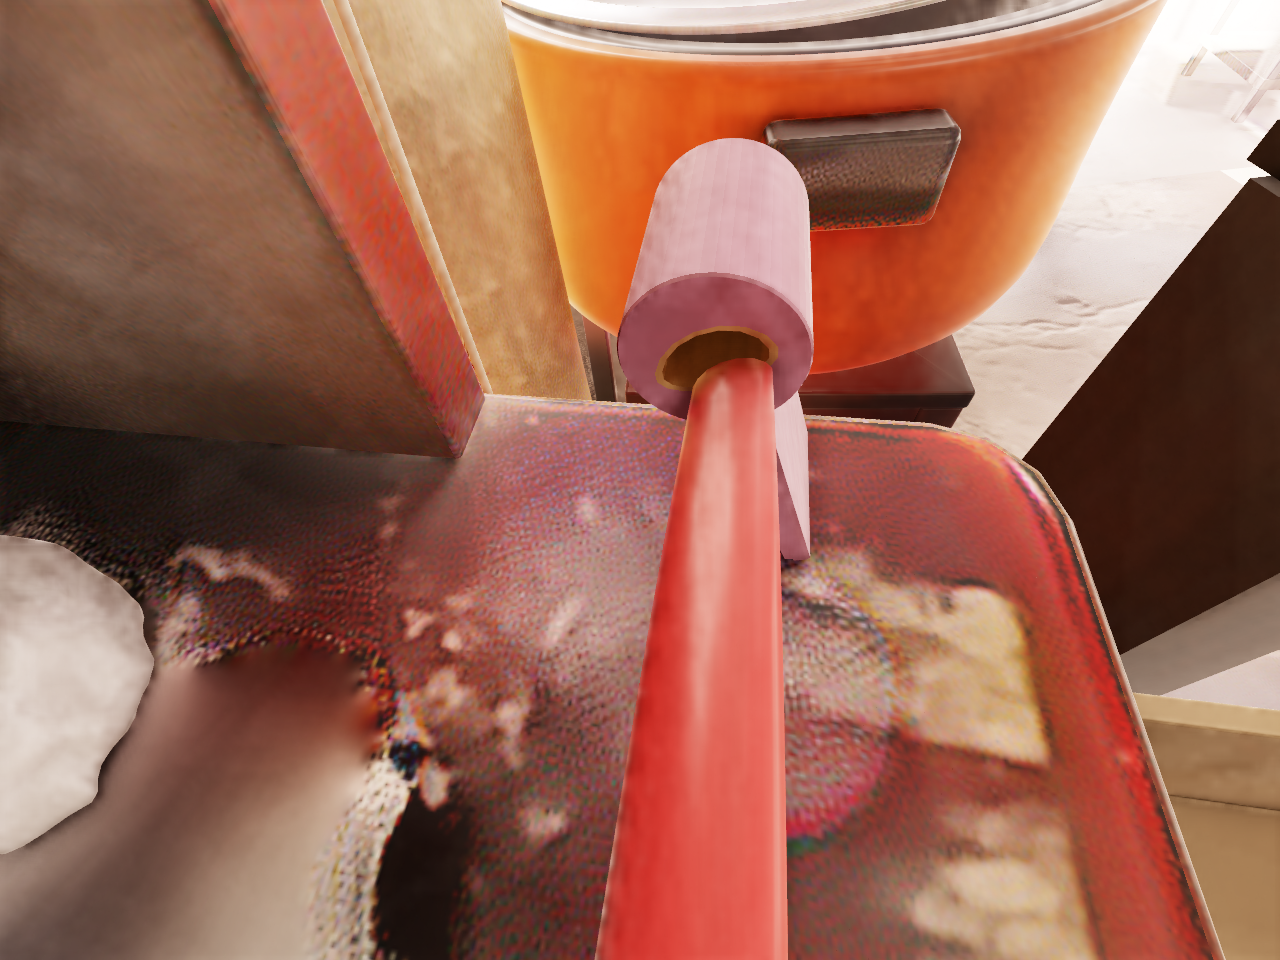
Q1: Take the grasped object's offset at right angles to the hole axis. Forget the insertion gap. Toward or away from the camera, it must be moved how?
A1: Toward the camera
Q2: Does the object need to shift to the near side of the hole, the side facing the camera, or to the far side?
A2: near
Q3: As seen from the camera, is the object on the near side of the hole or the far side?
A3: far
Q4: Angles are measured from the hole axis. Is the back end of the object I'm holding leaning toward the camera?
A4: Yes.
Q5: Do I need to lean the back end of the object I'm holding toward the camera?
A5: No.
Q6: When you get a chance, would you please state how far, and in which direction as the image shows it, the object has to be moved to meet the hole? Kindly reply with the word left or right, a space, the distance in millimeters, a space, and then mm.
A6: left 3 mm
